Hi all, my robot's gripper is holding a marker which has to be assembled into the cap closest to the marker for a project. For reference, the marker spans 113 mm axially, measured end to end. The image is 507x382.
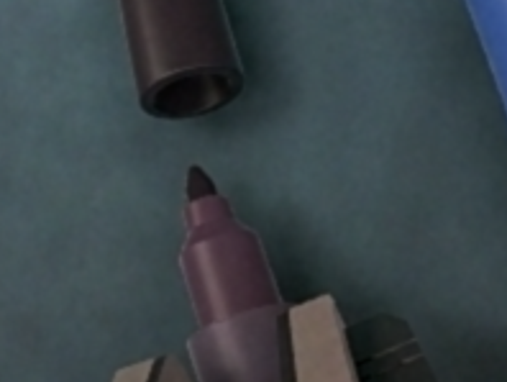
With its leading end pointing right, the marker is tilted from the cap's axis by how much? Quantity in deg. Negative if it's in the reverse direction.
-2.8
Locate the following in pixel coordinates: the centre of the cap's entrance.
(192, 94)
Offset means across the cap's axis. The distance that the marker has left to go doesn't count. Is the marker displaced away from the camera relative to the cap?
No
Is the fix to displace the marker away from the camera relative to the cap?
Yes
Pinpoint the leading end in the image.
(193, 166)
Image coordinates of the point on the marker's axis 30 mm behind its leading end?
(254, 354)
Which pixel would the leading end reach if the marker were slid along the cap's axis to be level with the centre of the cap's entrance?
(174, 89)
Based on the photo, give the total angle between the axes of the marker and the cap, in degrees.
3.5°
